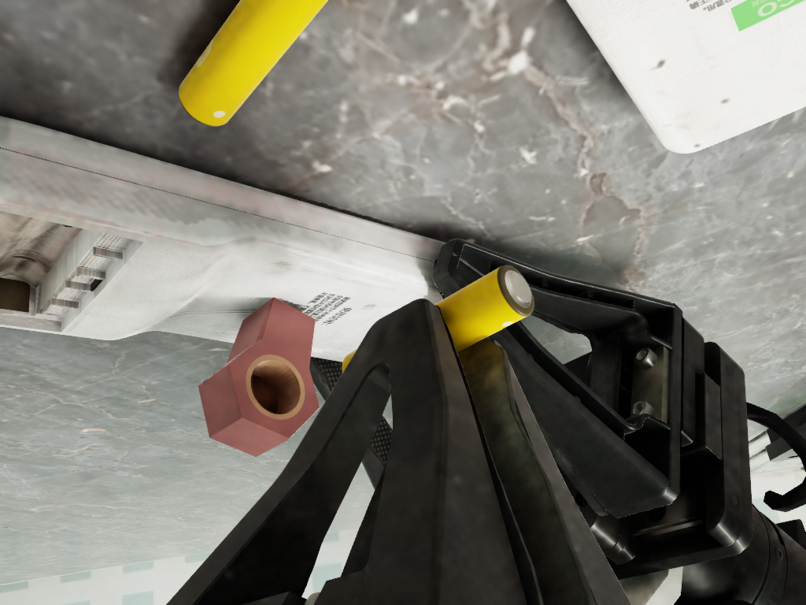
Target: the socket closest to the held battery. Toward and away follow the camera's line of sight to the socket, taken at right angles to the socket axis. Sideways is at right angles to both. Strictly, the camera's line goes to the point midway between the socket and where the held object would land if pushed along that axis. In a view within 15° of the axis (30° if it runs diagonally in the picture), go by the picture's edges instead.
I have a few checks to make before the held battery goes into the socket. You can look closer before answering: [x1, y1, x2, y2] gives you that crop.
[250, 240, 550, 540]
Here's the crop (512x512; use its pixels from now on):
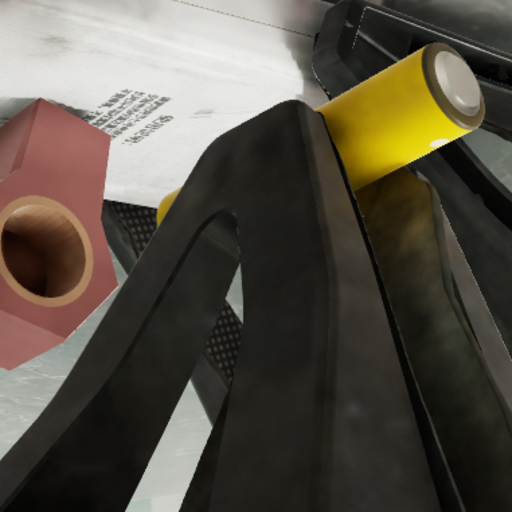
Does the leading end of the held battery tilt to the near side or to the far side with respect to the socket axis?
near side
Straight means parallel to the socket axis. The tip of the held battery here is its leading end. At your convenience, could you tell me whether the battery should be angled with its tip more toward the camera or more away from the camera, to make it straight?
Away
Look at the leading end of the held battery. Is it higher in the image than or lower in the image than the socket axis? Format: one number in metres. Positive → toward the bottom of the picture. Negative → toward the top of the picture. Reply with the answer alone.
0.0072
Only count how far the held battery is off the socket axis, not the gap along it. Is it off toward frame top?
No
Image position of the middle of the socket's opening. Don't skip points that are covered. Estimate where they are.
(44, 250)
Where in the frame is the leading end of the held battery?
(179, 234)
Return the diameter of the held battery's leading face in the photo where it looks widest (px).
82
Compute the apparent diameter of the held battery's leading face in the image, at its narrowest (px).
53
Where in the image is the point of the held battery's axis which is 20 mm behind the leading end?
(298, 170)
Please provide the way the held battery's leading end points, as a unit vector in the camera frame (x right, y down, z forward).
[-0.71, 0.42, 0.56]
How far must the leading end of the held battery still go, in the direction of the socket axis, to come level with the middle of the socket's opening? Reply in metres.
0.0254 m
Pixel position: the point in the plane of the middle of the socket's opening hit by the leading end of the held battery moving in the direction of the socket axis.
(69, 297)
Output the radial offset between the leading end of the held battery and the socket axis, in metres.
0.0072
